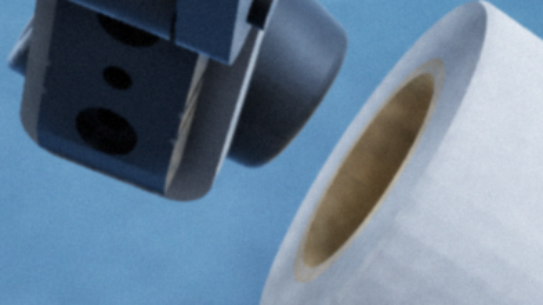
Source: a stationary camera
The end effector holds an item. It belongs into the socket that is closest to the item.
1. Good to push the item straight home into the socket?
No. Tilt the item's back end 2 degrees farther from the camera, pivoting on its leading end. Shift the item 2.5 mm down in the image and 2.6 mm closer to the camera. Then guide it straight in.
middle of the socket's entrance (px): x=367, y=169
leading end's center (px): x=302, y=103
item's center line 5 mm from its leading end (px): x=269, y=79
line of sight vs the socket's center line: 77 degrees
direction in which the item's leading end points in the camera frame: [0.78, 0.53, 0.33]
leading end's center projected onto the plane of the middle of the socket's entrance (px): x=374, y=149
